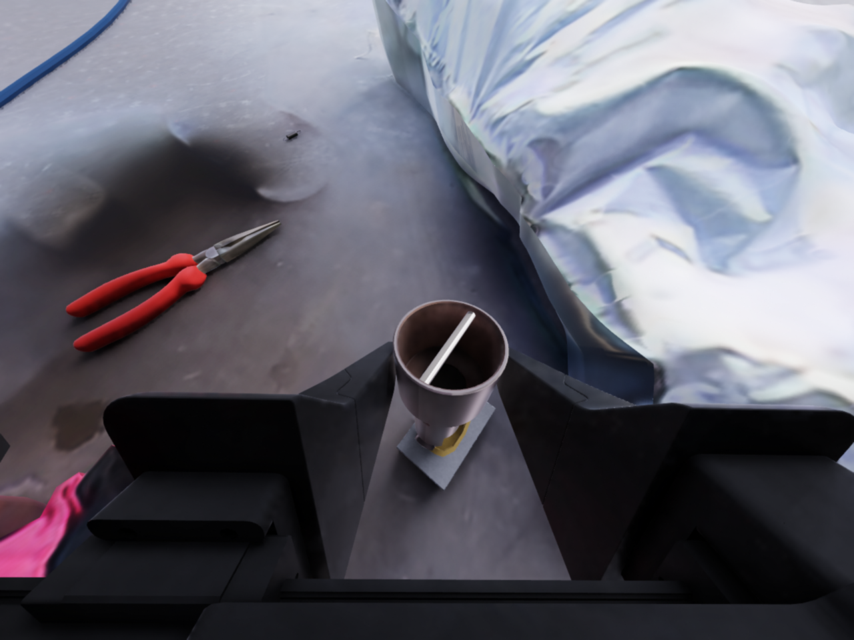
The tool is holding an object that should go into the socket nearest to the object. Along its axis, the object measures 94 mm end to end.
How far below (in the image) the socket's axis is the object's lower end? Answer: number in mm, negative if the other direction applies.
0.8
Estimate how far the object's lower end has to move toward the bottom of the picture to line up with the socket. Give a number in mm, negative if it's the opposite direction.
-0.8
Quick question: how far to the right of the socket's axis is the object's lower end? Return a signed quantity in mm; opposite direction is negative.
-7.7
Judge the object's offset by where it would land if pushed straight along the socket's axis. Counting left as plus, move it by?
-7.7 mm
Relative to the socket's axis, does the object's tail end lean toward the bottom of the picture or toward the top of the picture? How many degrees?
15.8° up
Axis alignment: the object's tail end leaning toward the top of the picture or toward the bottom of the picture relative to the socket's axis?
up
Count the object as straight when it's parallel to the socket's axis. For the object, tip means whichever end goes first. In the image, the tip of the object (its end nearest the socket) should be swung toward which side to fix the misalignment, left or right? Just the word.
right
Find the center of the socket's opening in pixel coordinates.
[447, 422]
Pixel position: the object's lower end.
[436, 423]
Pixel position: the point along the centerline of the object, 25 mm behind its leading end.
[438, 409]
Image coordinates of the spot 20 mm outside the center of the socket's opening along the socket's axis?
[449, 421]
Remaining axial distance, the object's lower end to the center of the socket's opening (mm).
Can't tell exactly when looking along the axis: probably 0 to 7 mm. A look from the side would settle it.
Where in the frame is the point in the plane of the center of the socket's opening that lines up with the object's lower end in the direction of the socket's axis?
[436, 423]
